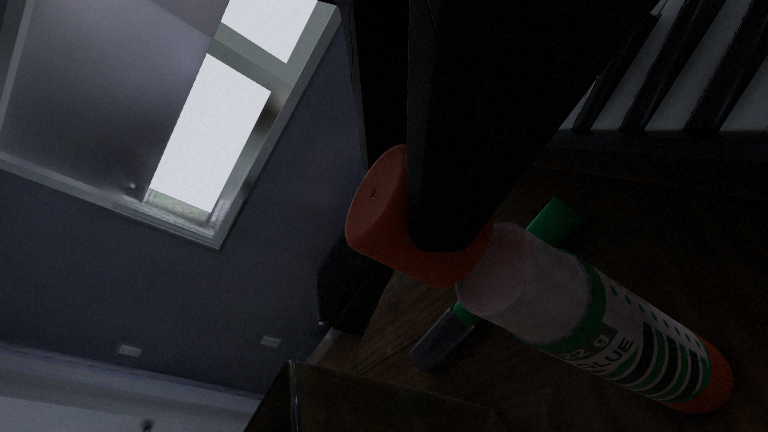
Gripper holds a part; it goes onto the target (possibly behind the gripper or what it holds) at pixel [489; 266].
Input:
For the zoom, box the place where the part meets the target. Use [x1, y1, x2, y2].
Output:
[290, 110, 590, 410]
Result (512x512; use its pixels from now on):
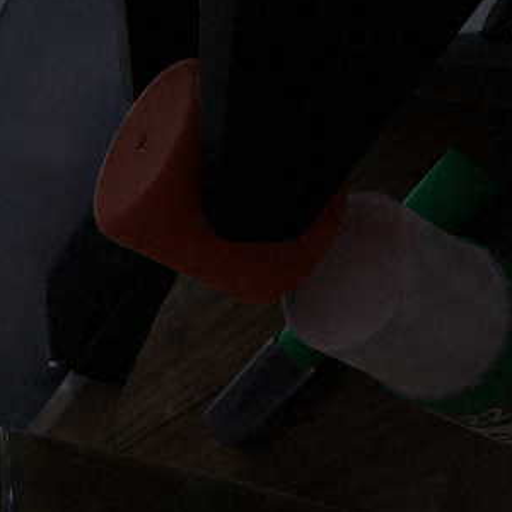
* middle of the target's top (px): (341, 267)
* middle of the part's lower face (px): (277, 216)
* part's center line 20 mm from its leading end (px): (162, 153)
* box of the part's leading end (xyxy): [219, 135, 349, 303]
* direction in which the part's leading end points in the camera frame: [0.82, 0.43, 0.39]
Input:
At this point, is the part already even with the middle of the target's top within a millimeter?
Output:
no
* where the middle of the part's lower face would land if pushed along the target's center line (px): (317, 238)
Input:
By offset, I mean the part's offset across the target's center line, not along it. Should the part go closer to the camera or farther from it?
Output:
Closer
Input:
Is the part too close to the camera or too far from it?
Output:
Too far
